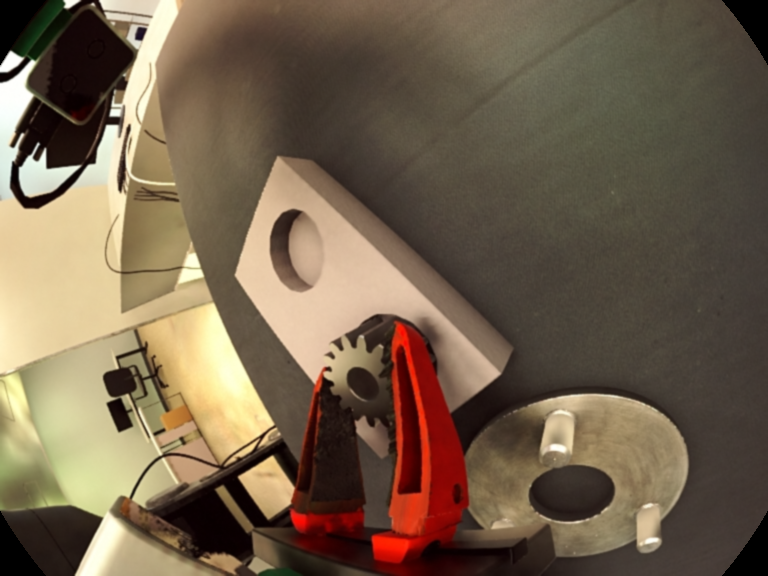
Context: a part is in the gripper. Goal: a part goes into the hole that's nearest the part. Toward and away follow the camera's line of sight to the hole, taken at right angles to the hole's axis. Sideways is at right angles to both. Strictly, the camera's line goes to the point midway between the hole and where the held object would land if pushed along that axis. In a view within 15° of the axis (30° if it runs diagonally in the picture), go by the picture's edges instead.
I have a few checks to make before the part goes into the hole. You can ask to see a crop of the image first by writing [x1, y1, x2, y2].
[330, 280, 510, 460]
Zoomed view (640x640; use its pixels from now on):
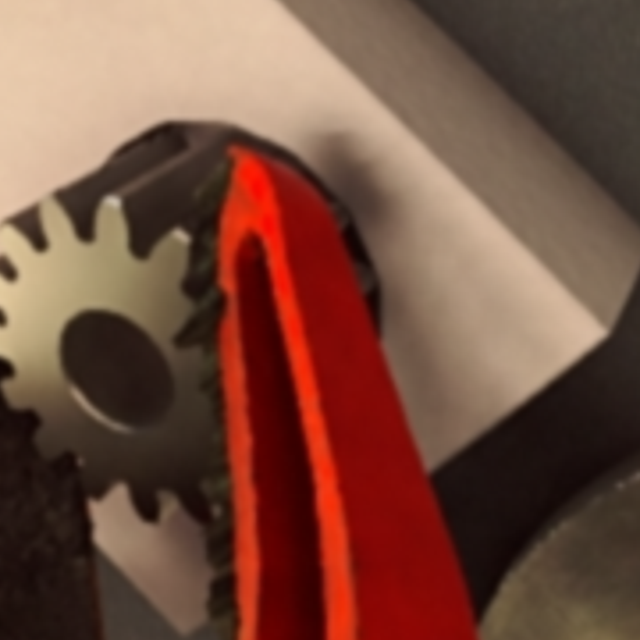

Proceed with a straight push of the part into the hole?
No. Move the part 2 mm farther from the camera. Then push it straight in.

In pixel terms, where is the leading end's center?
(227, 283)

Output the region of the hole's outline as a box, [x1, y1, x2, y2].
[82, 120, 381, 439]

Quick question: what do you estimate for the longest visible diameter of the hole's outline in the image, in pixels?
349 px

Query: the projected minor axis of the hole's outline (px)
267 px

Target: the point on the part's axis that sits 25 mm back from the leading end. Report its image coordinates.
(115, 371)

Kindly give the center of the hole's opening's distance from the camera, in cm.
14.3 cm

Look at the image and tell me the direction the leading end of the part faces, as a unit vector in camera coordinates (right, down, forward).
[0.52, -0.22, 0.83]

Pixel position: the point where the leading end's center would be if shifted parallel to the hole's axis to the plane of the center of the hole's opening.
(230, 280)

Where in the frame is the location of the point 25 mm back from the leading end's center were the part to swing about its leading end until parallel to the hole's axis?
(110, 368)
